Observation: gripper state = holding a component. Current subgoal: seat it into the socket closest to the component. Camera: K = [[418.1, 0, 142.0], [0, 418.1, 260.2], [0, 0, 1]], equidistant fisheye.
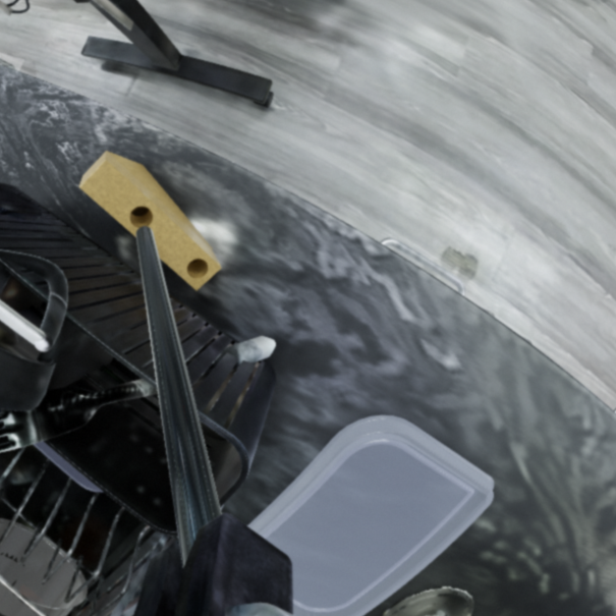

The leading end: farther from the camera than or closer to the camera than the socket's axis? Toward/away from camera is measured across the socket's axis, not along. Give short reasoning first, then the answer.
Leading end at (144, 234), socket at (141, 217)
Gap along the axis ≈ 11.3 mm
Pushed straight in, it lands at (143, 227)
Its miss has a component of 10.7 px farther from the camera
Scale that way ≈ 1.55 px/mm
Offset = 10.7 / 1.55 = 6.9 mm
So: Farther

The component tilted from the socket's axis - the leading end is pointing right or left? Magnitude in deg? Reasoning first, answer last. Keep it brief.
Leading end at (144, 234)
50 mm back along its center line: (151, 270)
If it were straight, that would be at (151, 270)
The difference has a component of 0.0 px right
At about 2.1 px/mm, that's 0.0 / 2.1 = 0.0 mm
Its rear end leans asin(0.0 / 50) = 0° that way
So: 0°

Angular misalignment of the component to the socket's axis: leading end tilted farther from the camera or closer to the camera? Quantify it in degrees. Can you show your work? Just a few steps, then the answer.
If it were straight, the component would be seen about 21° from end-on
It's seen about 21° from end-on
Its rear end leans 21 - 21 = 0°
So: 0°
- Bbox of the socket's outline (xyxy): [129, 206, 152, 228]
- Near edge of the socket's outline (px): (139, 206)
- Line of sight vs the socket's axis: 18°
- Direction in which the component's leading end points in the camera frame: [-0.06, -0.40, 0.91]
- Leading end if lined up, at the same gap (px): (142, 223)
